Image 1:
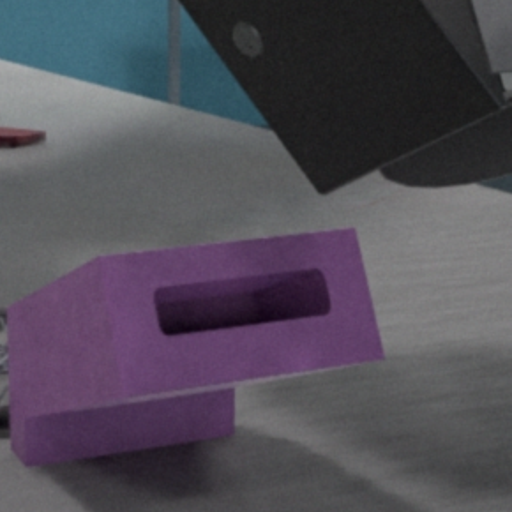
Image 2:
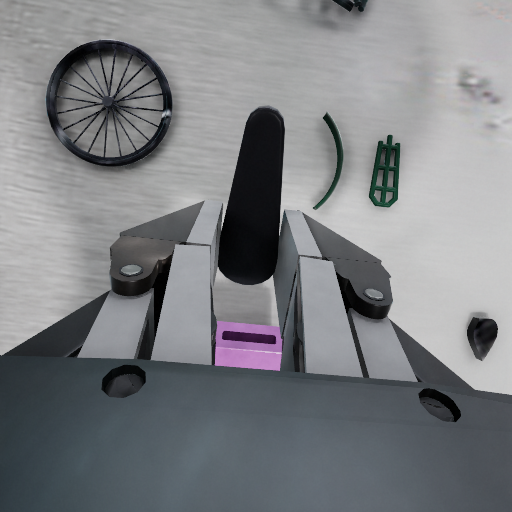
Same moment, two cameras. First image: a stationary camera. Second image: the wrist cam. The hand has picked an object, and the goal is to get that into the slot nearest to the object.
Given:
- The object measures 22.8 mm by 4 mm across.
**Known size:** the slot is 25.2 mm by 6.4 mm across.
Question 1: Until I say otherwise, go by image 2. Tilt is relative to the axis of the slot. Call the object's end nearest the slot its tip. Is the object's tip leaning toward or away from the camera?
It's leaning away from the camera.

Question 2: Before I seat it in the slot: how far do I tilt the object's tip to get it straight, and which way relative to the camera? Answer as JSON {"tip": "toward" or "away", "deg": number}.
{"tip": "toward", "deg": 12.1}

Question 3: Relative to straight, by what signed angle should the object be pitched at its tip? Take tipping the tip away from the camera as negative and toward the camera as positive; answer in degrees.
+12.1°

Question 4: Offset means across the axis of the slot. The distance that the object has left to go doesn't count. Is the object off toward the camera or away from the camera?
toward the camera

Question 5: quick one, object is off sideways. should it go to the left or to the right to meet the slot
to the right

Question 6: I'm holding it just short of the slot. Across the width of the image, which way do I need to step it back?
To the right.

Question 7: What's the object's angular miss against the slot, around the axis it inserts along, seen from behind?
3.9 degrees clockwise
